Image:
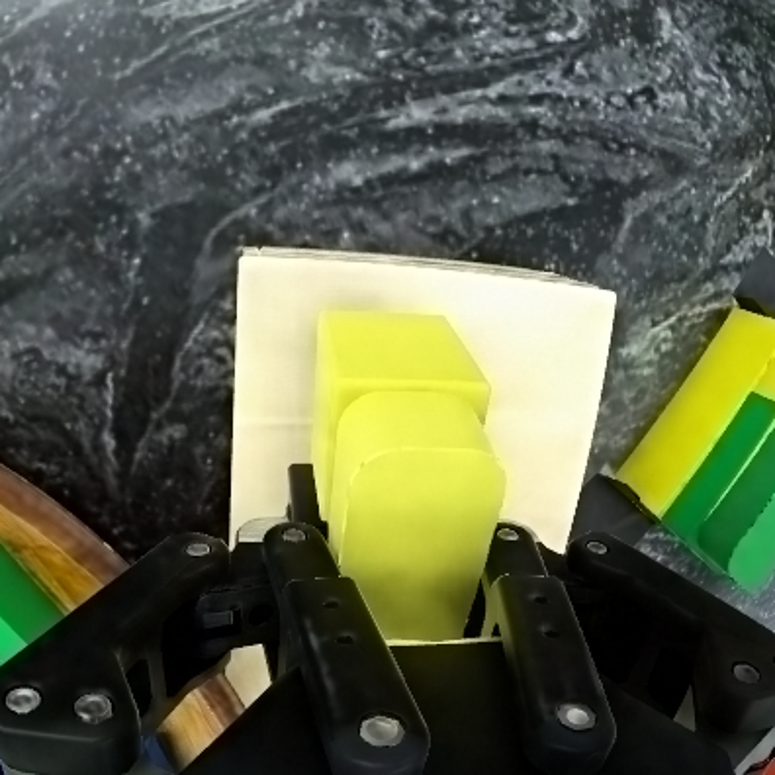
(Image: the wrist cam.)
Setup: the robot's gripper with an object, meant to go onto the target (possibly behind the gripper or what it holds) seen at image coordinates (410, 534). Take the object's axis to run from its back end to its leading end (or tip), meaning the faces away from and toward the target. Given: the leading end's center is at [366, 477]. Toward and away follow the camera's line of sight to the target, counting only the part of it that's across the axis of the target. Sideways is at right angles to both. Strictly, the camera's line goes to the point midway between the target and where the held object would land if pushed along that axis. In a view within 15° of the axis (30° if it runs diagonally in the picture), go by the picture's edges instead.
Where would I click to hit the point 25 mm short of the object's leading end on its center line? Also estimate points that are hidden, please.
[378, 535]

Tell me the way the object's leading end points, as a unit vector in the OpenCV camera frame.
[0.05, -0.52, 0.85]

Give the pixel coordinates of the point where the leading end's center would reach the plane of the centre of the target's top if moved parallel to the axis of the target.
[361, 463]

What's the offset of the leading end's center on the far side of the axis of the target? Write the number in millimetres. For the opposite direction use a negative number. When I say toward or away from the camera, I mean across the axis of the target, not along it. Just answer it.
-28.8

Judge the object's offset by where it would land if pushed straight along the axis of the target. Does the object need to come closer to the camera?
No.

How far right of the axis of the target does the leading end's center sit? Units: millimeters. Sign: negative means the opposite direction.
-5.7

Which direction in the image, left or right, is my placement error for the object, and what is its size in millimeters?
Left, 5.7 mm

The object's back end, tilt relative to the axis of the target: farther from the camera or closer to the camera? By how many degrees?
10 degrees farther

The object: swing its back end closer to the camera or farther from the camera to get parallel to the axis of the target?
Closer

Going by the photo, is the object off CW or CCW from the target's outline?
It's off 2° CCW.
